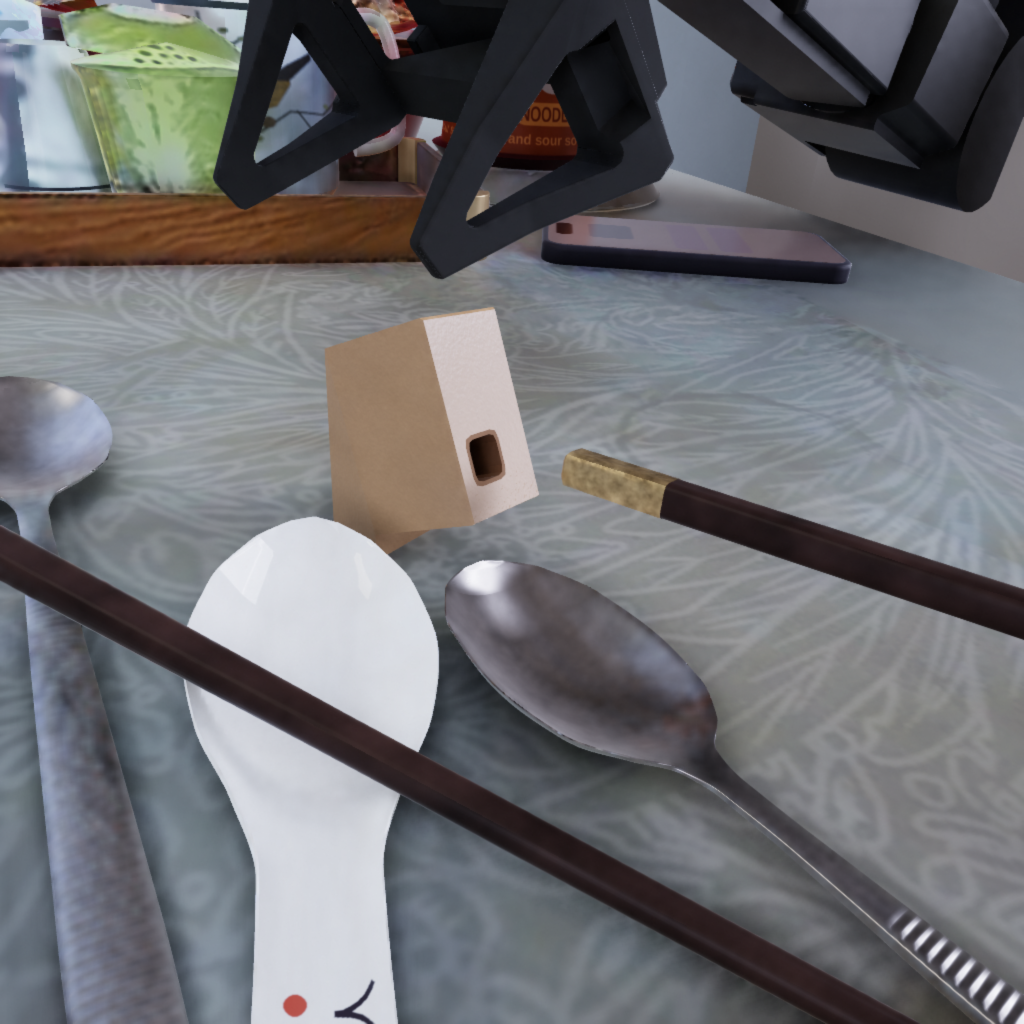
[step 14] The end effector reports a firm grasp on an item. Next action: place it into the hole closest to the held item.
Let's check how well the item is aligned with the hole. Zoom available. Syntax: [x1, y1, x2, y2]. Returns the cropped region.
[430, 290, 740, 600]
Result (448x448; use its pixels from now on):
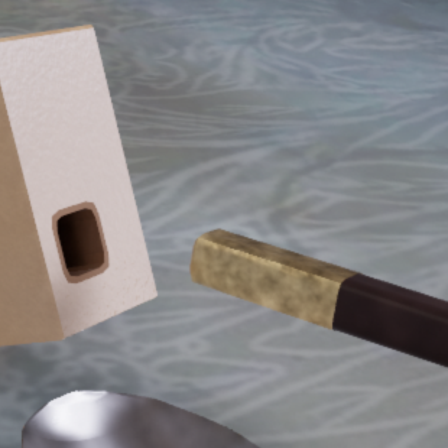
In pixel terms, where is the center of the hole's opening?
[81, 242]
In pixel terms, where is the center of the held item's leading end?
[201, 253]
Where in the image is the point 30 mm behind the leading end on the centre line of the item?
[405, 320]
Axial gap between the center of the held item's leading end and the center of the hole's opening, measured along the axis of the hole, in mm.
14.3 mm
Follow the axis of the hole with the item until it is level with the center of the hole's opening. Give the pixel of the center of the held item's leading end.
[119, 265]
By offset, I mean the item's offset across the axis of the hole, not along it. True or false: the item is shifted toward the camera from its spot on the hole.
False
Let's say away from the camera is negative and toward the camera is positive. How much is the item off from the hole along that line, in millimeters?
-7.6 mm
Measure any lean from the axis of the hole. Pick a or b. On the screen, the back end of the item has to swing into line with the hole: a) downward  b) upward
b
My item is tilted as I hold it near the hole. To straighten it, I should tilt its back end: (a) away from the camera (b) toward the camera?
b
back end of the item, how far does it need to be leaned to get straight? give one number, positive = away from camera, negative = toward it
-4°
